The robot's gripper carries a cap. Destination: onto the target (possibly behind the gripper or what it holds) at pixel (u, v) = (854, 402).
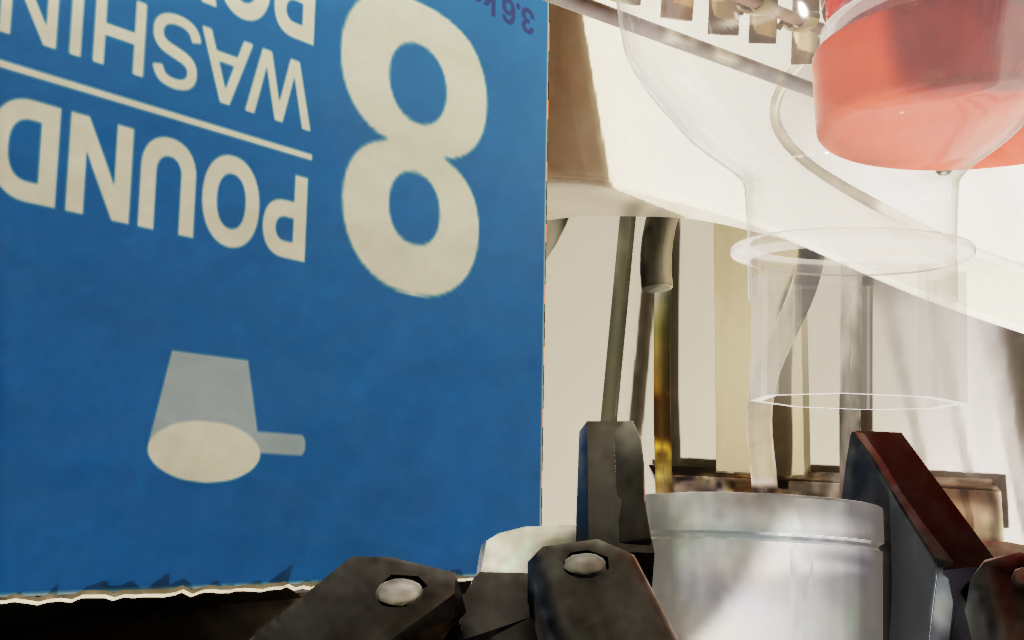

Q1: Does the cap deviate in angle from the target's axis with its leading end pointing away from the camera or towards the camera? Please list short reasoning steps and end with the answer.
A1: If it were straight, the cap would be seen about 90° from end-on
It's seen about 85° from end-on
Its back end leans 90 - 85 = 5° towards the camera, so its leading end points away from the camera
Answer: Away

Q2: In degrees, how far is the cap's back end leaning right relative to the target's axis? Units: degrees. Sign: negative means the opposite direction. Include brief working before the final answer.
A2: Leading end at [754, 503]
10 mm back along its center line: [753, 585]
If it were straight, that would be at [753, 585]
The difference has a component of 0.8 px right
At about 8.25 px/mm, that's 0.8 / 8.25 = 0.1 mm
Its back end leans asin(0.1 / 10) = 1° that way, so its leading end points left
Answer: 1

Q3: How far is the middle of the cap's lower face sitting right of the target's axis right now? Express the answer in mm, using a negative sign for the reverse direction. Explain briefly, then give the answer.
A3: Leading end at [754, 503], target at [854, 402]
Gap along the axis ≈ 13.2 mm
Pushed straight on, it lands at [755, 398]
Its miss has a component of 99.0 px left
Scale that way ≈ 8.11 px/mm
Offset = 99.0 / 8.11 = 12.2 mm
Answer: -12.2

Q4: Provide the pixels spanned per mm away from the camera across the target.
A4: 0.7

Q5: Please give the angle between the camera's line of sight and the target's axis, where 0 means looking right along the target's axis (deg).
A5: 85 degrees

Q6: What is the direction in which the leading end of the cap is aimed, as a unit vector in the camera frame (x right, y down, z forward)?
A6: [0.05, -0.97, 0.22]
